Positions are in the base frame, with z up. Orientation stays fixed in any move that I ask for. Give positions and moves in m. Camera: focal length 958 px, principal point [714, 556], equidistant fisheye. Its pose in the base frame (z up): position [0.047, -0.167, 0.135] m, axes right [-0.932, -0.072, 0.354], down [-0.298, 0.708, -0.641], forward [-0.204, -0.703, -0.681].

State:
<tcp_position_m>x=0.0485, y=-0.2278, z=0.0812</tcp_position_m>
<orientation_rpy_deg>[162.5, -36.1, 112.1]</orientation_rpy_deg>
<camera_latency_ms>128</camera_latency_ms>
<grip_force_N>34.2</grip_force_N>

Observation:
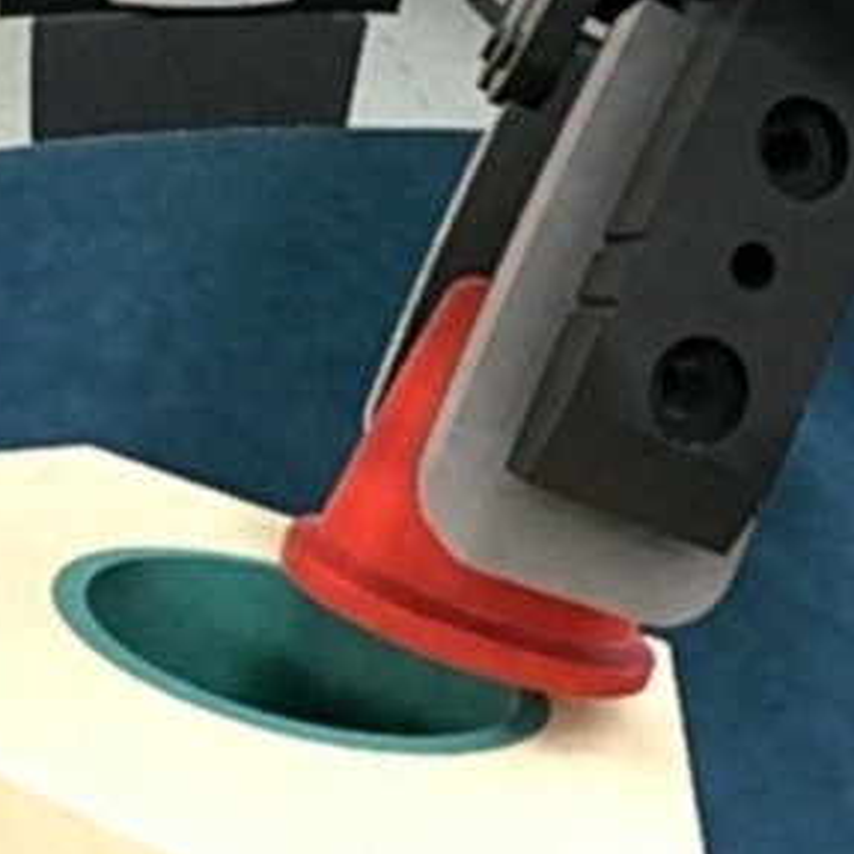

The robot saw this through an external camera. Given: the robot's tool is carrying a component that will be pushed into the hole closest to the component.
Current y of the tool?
-0.2278
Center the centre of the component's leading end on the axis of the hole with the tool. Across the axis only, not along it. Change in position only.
x=0.0124, y=0.0033, z=0.0026
